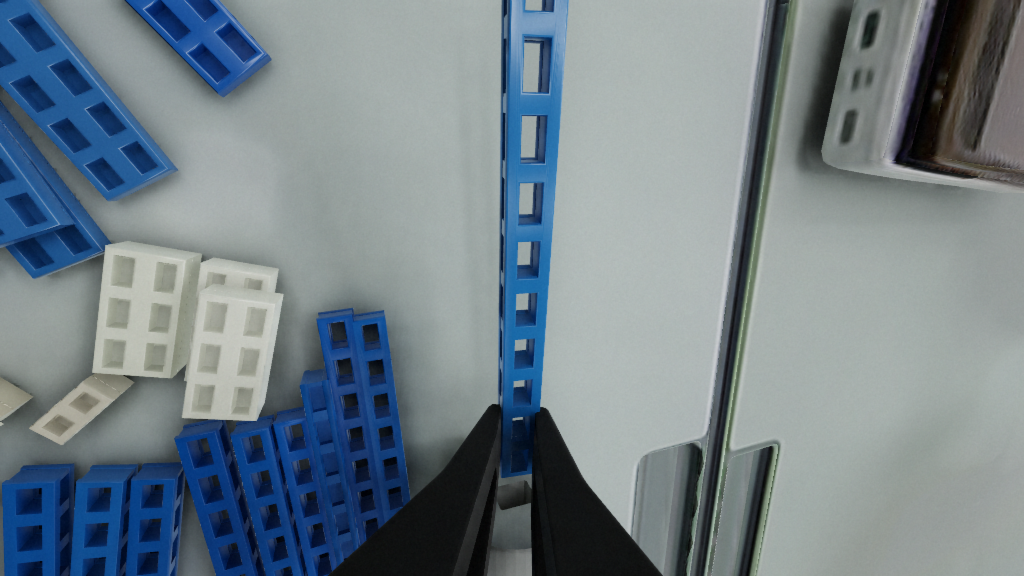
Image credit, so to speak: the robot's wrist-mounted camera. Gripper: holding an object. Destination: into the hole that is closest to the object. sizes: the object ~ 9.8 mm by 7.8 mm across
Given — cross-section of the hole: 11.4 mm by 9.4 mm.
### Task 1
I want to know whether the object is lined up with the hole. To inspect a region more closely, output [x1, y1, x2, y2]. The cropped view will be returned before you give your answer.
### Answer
[380, 280, 640, 540]
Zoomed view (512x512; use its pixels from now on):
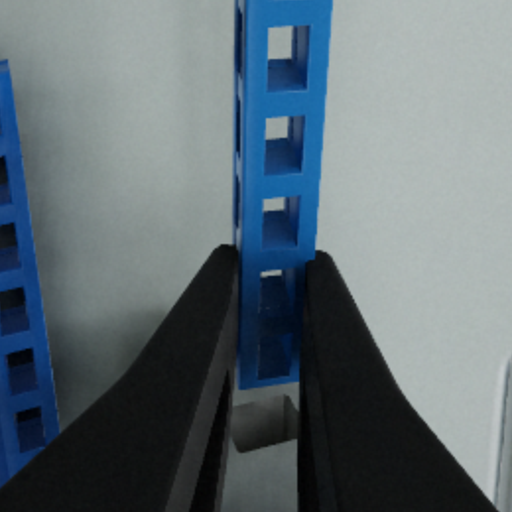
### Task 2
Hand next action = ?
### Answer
Swing the object's rear end 13 deg away from the camera, pivoting on its leading end. Turn it 9 deg counterclockwise, as seen from its rear end. Move the object 3.0 mm away from the camera. Then slide it straight in.
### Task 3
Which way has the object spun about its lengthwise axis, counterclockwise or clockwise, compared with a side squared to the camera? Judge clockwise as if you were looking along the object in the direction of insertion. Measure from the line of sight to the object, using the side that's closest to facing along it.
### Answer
counterclockwise
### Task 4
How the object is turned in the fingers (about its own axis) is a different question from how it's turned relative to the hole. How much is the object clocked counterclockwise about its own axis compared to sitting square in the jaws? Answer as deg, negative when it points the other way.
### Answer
14
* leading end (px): [267, 364]
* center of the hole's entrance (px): [264, 422]
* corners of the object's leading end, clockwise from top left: [230, 346], [295, 337], [307, 382], [238, 392]
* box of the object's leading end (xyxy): [230, 337, 307, 392]
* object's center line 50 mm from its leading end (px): [279, 60]
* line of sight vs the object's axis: 40 deg
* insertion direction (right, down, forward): [-0.02, 0.97, 0.23]
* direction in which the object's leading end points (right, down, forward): [-0.02, 0.90, 0.44]
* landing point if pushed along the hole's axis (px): [266, 437]
